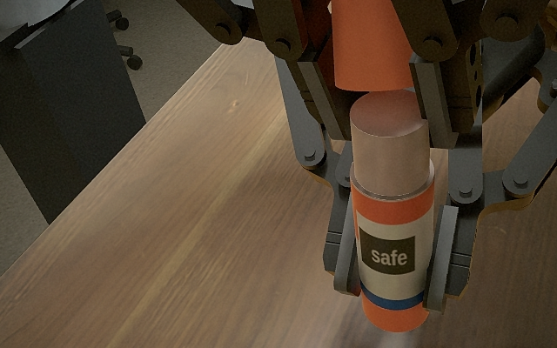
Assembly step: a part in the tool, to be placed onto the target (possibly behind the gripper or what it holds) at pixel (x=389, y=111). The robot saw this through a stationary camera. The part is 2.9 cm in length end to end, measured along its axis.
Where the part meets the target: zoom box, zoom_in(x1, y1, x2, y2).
zoom_in(280, 0, 500, 220)
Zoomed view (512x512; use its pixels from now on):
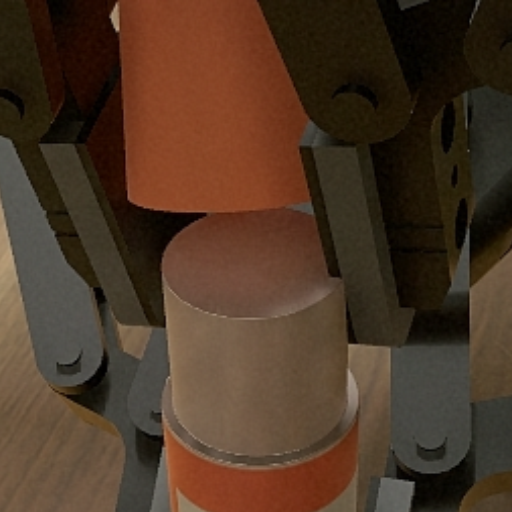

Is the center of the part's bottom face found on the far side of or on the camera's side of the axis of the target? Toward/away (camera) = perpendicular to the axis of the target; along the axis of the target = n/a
far side

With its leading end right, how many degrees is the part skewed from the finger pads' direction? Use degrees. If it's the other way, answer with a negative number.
0

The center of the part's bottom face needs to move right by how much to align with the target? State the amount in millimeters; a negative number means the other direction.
+2.4

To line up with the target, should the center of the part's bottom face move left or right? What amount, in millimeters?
2.4 mm right

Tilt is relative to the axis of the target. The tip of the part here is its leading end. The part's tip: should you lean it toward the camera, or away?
away

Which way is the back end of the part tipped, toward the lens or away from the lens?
Away from the lens

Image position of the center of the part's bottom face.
(232, 190)

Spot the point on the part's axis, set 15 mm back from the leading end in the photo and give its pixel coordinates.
(229, 71)

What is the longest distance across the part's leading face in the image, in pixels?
213

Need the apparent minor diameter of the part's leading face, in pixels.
39

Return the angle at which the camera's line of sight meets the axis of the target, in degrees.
53

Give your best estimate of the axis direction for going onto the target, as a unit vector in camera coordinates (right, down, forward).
[0.15, 0.73, 0.66]

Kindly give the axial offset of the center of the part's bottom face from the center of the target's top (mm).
6.5

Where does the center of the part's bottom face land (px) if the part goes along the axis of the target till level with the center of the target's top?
(234, 231)

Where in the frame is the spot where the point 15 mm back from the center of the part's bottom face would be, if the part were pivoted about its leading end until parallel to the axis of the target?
(228, 87)
